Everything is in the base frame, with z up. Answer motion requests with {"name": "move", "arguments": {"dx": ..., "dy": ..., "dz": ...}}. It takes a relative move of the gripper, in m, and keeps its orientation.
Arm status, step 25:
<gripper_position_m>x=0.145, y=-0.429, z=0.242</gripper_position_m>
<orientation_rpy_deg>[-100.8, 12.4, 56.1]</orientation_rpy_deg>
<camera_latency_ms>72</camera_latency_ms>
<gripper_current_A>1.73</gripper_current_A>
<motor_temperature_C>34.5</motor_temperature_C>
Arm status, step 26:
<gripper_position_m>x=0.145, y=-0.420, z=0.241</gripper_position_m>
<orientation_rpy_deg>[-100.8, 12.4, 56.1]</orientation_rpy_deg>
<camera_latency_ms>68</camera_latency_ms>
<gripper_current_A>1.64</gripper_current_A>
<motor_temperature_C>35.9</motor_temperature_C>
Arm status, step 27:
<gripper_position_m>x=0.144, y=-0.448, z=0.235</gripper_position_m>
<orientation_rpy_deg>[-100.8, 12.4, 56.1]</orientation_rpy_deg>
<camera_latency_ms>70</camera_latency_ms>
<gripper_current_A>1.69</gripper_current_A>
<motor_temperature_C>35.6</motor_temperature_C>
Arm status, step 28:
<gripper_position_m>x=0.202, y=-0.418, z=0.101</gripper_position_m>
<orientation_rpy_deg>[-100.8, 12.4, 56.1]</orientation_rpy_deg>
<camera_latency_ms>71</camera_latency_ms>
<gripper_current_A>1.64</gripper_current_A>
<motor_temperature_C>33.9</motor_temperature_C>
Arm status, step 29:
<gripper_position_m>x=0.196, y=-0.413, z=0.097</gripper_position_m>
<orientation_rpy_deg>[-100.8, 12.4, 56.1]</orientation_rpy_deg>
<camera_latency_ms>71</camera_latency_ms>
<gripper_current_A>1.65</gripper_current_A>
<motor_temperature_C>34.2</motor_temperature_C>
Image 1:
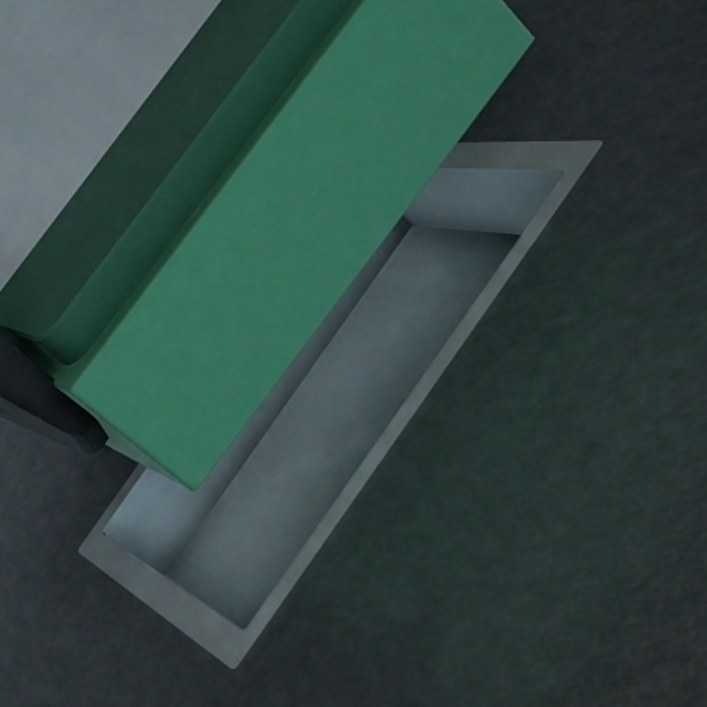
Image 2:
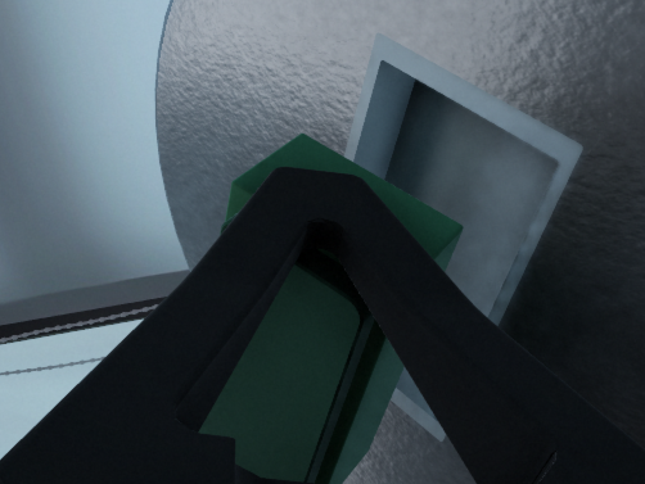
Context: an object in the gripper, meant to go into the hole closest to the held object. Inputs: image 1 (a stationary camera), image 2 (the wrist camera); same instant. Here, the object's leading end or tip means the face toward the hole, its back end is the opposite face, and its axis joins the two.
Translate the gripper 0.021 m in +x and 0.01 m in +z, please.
{"name": "move", "arguments": {"dx": 0.021, "dy": 0.000, "dz": 0.010}}
